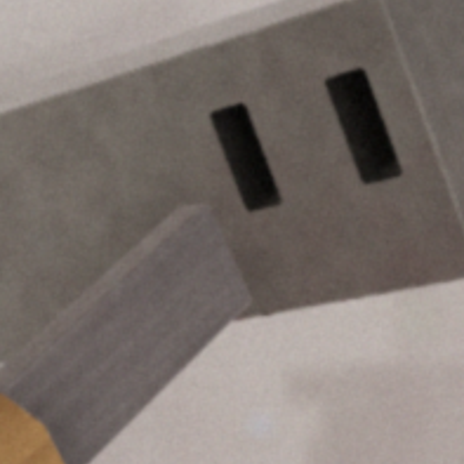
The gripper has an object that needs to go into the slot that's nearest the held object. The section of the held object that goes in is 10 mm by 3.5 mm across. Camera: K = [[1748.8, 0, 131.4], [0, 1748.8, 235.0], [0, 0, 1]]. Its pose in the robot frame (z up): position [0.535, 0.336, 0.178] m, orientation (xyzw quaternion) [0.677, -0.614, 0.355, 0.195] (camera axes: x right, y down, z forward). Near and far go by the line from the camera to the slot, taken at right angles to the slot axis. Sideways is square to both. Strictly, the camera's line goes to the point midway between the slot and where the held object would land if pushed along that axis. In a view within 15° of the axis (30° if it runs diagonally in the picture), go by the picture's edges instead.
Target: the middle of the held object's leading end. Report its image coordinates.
[217, 252]

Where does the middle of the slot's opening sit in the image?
[363, 126]

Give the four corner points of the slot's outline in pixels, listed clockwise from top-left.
[323, 78], [363, 67], [403, 175], [363, 185]

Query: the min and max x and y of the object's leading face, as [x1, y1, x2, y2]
[179, 201, 255, 301]

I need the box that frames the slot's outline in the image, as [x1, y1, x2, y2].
[323, 67, 403, 185]

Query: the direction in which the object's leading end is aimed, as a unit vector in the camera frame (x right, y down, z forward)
[0.59, -0.52, 0.62]

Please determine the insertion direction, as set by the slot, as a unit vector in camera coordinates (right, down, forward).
[0.59, -0.36, 0.72]

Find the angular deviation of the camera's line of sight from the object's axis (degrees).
50.1 degrees

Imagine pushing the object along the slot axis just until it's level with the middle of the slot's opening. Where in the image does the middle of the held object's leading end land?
[377, 147]

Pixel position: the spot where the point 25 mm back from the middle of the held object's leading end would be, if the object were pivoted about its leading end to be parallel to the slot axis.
[35, 371]

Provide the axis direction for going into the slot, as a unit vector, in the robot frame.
[0.52, -0.86, 0.00]

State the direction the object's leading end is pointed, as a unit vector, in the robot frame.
[0.65, -0.75, 0.10]

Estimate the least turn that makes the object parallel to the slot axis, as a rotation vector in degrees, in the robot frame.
[5, 3, -10]

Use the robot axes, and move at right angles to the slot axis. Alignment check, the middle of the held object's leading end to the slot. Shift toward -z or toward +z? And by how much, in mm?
-z, 0.8 mm

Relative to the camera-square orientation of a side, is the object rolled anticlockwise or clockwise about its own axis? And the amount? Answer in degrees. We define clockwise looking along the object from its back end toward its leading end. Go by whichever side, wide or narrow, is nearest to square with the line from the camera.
Clockwise, 27.6 degrees

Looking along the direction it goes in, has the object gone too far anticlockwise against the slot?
No

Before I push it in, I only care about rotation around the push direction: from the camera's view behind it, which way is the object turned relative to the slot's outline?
Clockwise

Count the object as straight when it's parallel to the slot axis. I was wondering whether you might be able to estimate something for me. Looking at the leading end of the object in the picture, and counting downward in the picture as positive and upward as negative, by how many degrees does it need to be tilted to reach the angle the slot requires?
+7.9°

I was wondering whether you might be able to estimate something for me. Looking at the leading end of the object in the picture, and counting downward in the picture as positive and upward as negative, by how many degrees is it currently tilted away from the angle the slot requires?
-7.9°

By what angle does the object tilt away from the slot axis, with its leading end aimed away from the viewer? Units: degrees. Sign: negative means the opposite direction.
-8.0
